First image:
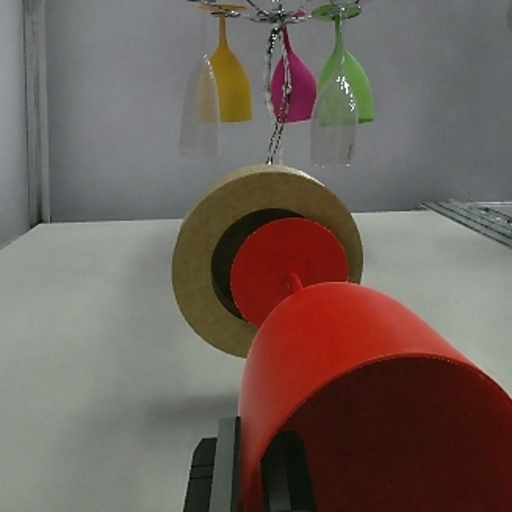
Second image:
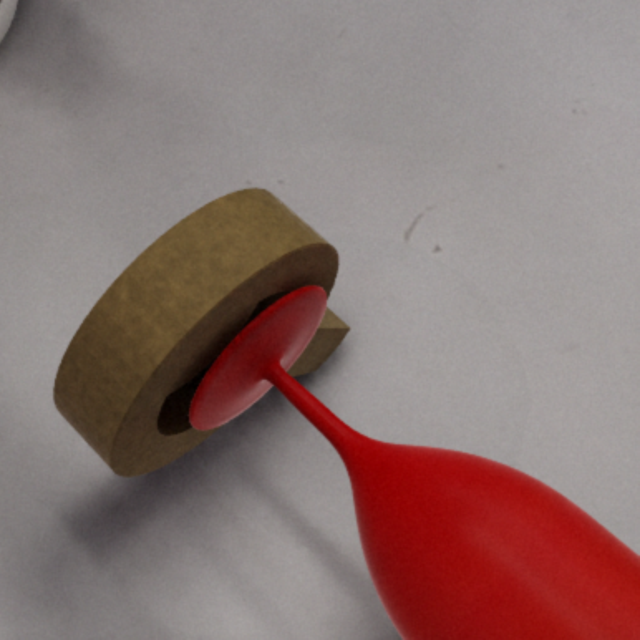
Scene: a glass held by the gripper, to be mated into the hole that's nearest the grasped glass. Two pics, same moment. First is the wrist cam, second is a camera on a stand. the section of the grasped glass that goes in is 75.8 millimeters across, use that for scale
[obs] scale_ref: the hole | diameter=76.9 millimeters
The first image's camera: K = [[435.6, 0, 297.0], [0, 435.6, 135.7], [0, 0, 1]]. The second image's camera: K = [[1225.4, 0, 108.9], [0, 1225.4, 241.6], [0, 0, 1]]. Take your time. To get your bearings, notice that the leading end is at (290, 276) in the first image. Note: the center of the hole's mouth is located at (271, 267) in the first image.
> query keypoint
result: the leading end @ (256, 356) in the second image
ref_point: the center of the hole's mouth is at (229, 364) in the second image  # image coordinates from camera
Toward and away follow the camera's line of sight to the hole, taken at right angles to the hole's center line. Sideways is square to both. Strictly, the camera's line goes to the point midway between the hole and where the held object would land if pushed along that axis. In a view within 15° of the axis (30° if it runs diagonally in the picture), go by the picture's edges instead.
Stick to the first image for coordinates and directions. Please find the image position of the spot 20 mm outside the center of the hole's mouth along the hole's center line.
(275, 279)
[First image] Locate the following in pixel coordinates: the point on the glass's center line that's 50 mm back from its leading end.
(306, 310)
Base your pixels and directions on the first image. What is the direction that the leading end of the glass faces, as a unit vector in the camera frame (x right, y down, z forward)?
[-0.19, -0.05, 0.98]
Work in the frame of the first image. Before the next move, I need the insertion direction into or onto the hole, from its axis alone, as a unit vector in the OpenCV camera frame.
[-0.18, -0.07, 0.98]
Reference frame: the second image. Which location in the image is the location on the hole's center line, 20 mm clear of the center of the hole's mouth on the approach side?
(264, 399)
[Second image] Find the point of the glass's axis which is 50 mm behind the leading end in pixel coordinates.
(348, 443)
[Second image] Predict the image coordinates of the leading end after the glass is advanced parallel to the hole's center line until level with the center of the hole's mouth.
(250, 351)
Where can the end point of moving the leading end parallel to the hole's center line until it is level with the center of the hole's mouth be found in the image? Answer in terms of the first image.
(289, 273)
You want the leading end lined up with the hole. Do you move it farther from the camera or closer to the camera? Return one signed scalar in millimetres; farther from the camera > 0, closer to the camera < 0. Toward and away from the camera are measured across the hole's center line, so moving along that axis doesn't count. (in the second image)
-8
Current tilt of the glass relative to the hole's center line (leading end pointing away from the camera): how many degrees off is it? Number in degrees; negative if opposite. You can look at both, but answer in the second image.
1
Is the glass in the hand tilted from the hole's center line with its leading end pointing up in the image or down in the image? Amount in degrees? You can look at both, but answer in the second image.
Down, 1°
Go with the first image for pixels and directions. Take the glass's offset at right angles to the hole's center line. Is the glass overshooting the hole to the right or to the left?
right
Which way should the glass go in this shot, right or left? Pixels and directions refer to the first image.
It should go left.
